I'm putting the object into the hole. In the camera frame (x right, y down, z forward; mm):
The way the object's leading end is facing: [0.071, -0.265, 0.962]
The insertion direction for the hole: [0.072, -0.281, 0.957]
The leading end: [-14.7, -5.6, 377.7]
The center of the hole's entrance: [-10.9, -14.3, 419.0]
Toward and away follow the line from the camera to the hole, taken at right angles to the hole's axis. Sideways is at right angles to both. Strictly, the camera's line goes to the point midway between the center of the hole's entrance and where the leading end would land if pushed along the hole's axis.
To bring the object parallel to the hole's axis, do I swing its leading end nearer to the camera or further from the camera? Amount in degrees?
nearer, 1 degree
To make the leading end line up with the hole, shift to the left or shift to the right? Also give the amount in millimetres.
right, 1.9 mm
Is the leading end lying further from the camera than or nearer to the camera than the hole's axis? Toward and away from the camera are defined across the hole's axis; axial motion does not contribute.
nearer
